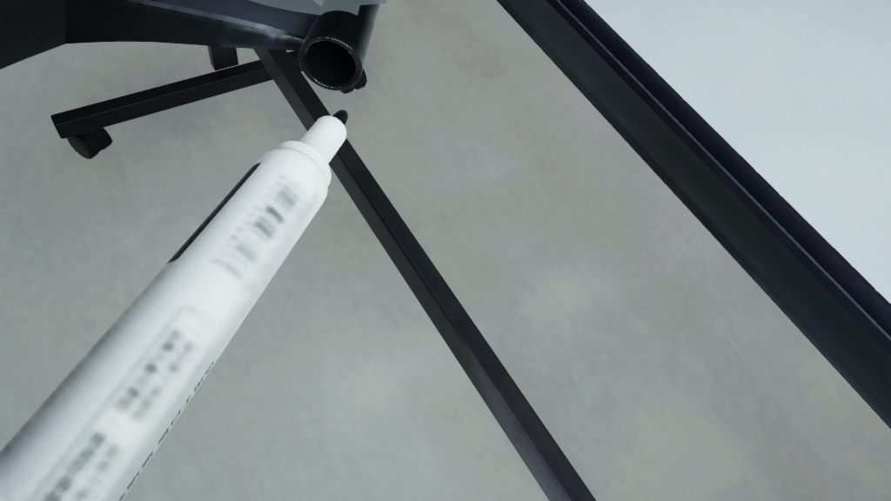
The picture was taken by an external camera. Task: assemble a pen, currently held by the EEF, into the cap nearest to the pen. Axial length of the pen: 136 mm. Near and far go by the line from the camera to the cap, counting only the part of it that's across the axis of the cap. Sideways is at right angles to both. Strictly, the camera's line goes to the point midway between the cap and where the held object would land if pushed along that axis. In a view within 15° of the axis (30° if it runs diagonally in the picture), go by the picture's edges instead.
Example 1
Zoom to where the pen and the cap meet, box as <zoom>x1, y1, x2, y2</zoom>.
<zoom>220, 0, 480, 260</zoom>
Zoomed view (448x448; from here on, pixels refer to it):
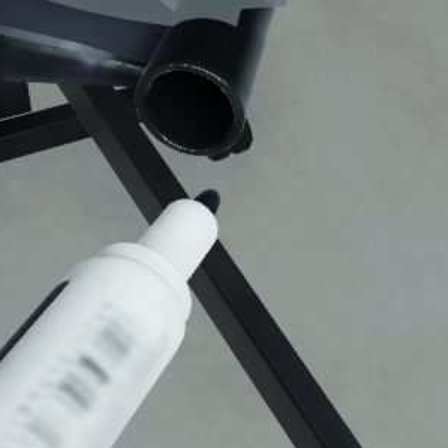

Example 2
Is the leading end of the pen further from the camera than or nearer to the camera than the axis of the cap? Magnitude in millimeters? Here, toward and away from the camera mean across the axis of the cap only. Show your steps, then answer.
Leading end at (214, 193), cap at (188, 111)
Gap along the axis ≈ 4.1 mm
Pushed straight in, it lands at (221, 174)
Its miss has a component of 45.3 px further from the camera
Scale that way ≈ 5.84 px/mm
Offset = 45.3 / 5.84 = 7.8 mm
Answer: Further, 7.8 mm

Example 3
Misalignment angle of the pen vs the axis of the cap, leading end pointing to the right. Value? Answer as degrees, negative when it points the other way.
12

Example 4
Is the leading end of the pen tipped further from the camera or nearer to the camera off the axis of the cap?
Further

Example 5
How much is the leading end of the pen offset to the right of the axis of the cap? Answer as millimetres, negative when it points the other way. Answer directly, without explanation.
6.7

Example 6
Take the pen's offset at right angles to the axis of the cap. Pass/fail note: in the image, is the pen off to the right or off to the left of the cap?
Off to the right
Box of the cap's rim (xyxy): [143, 72, 233, 149]
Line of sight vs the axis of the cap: 39°
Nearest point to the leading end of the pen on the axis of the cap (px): (181, 131)
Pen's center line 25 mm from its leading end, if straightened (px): (169, 328)
